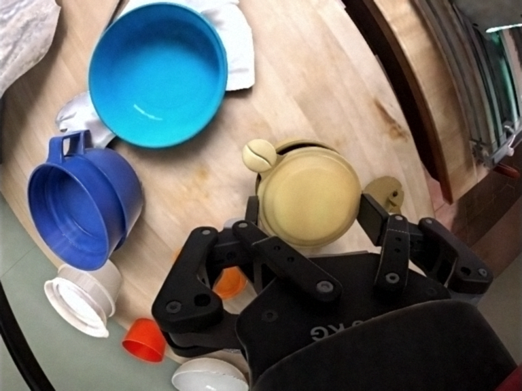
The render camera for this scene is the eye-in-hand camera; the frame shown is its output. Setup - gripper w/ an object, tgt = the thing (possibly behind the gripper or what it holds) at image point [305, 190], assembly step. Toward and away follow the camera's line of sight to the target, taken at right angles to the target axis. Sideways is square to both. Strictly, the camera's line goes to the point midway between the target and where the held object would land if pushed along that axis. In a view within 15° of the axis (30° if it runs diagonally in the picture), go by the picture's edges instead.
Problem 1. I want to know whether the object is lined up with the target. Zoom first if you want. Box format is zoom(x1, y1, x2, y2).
zoom(210, 70, 430, 290)
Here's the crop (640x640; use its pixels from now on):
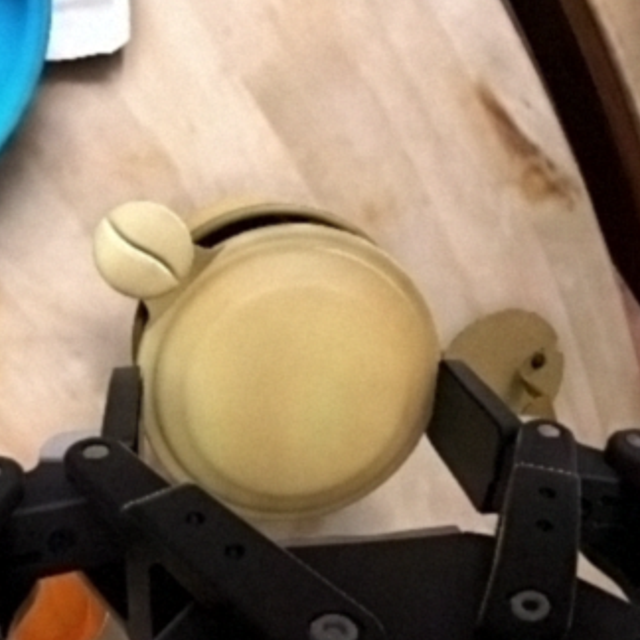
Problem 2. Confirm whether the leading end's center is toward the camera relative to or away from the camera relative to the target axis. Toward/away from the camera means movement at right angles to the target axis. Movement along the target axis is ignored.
away
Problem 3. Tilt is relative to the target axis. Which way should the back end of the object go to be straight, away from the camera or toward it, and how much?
Away from the camera, 5 degrees.
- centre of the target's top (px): (278, 349)
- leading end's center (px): (292, 381)
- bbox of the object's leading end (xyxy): [134, 223, 437, 517]
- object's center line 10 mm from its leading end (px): (300, 396)
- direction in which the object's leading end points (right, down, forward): [0.01, -0.31, 0.95]
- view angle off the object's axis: 23°
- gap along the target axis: 5.7 mm
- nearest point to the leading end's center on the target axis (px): (282, 358)
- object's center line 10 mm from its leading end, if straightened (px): (301, 400)
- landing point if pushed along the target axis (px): (287, 371)
